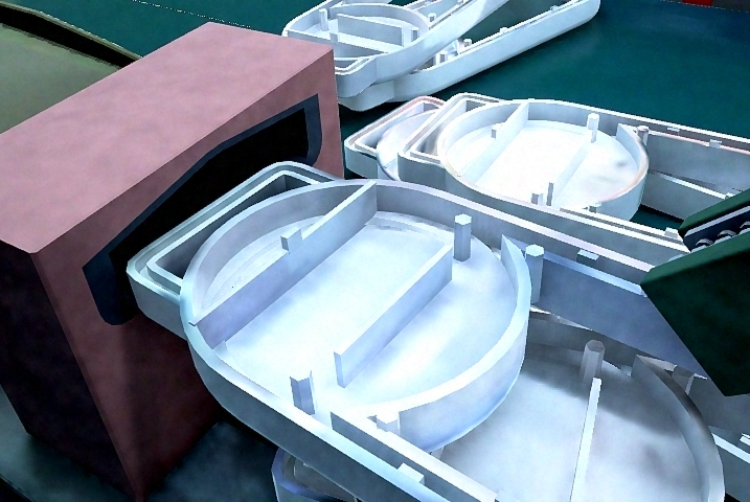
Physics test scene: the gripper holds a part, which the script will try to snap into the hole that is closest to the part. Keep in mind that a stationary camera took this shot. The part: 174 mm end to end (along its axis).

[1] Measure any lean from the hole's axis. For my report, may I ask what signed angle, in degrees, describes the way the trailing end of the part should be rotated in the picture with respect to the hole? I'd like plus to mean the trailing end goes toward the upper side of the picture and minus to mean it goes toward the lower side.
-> +4°

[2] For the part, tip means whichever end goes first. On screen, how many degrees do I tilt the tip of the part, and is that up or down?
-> 4°, down

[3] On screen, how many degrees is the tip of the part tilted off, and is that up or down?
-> 4°, up

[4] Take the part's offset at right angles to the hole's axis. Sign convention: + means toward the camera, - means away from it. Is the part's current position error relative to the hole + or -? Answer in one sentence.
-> The error is +.

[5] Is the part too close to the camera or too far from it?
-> Too close

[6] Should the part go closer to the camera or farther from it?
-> Farther

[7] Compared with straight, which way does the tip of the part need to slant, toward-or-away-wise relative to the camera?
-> Toward the camera

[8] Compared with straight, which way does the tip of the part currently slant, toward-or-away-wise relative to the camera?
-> Away from the camera

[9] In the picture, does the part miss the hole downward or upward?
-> It misses downward in the picture.

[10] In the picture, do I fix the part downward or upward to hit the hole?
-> Fix it upward in the picture.

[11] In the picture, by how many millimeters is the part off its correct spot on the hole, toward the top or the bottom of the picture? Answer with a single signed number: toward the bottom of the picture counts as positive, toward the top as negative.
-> +7.9 mm
